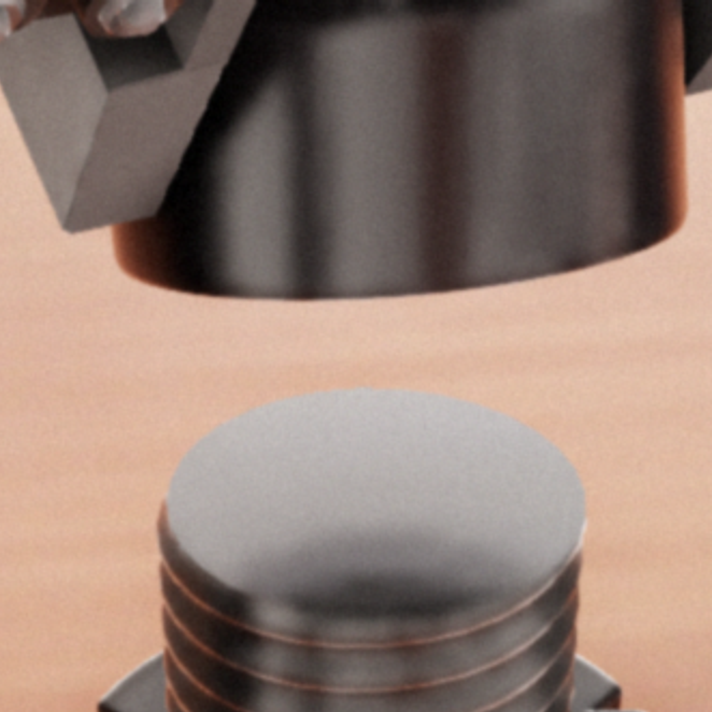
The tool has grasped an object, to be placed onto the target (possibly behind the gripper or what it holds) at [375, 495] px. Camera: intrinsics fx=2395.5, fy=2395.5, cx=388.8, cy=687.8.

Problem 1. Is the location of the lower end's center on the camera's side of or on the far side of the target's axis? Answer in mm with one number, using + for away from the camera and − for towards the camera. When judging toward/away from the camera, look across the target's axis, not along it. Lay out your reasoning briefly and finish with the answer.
Lower end at x=400, y=237, target at x=375, y=495
Gap along the axis ≈ 24.6 mm
Pushed straight on, it lands at x=396, y=511
Its miss has a component of 15.5 px towards the camera
Scale that way ≈ 6.62 px/mm
Offset = 15.5 / 6.62 = 2.3 mm
=> -2.3

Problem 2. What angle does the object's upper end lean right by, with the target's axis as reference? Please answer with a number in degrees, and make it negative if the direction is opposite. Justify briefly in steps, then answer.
Lower end at x=400, y=237
10 mm back along its center line: x=390, y=102
If it were straight, that would be at x=402, y=112
The difference has a component of 12.3 px left
At about 13.6 px/mm, that's 12.3 / 13.6 = 0.9 mm
Its upper end leans asin(0.9 / 10) = 5° that way, so its lower end points right
=> -5

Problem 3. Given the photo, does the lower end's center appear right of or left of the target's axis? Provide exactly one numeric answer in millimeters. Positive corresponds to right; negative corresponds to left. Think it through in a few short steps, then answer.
Lower end at x=400, y=237, target at x=375, y=495
Gap along the axis ≈ 24.6 mm
Pushed straight on, it lands at x=396, y=511
Its miss has a component of 21.6 px right
Scale that way ≈ 12.17 px/mm
Offset = 21.6 / 12.17 = 1.8 mm
=> 1.8

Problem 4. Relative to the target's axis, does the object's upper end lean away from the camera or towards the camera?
away

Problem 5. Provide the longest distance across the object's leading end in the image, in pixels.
572

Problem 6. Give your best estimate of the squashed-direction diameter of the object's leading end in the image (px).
113

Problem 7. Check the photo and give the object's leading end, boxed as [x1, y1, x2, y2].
[116, 182, 686, 304]

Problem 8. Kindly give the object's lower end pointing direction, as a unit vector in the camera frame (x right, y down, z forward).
[0.08, 0.93, 0.37]

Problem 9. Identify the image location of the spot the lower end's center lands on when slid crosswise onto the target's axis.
x=377, y=223
